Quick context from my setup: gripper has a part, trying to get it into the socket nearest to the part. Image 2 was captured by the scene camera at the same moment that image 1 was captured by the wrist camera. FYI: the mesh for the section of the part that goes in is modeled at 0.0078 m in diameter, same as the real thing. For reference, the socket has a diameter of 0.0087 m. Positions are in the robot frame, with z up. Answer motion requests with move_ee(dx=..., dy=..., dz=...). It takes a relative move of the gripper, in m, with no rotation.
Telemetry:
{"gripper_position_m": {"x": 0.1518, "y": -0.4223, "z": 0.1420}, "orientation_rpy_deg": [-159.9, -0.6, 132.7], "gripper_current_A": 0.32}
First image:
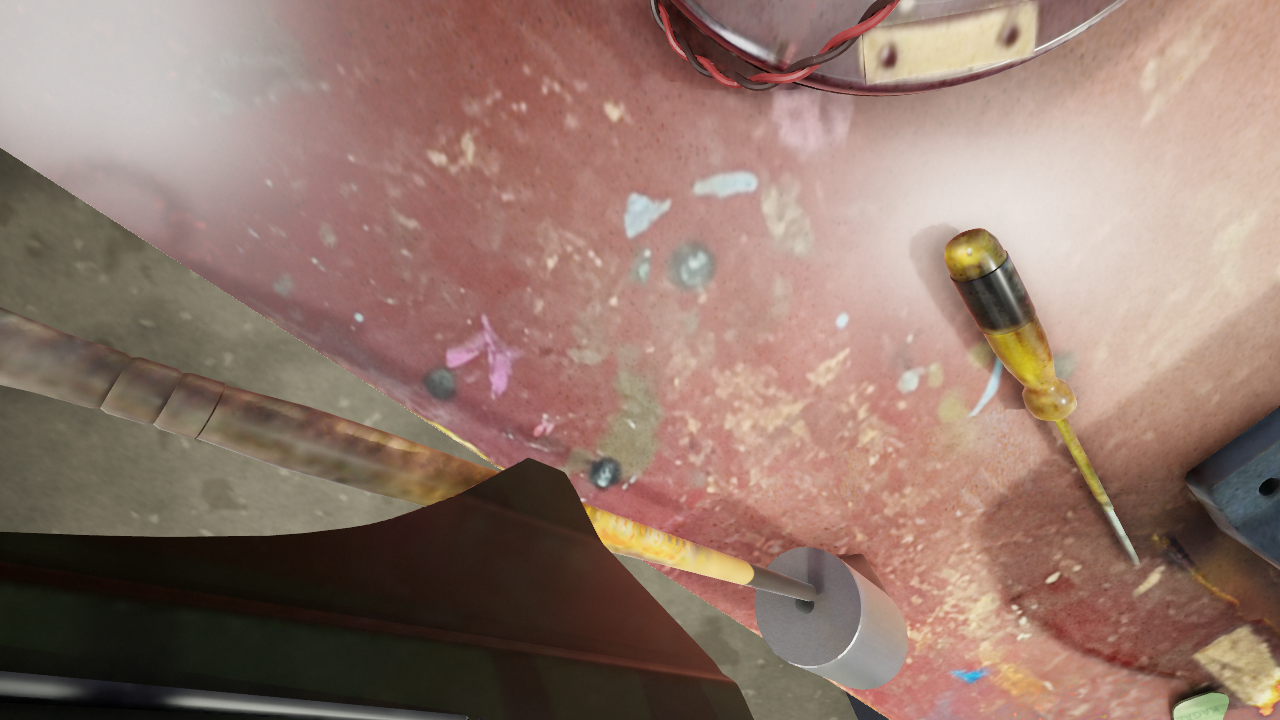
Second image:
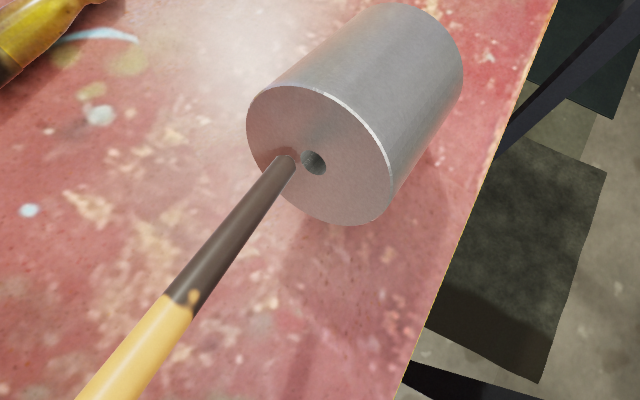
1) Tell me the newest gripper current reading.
0.32 A
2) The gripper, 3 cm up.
move_ee(dx=0.0000, dy=0.0000, dz=0.0300)
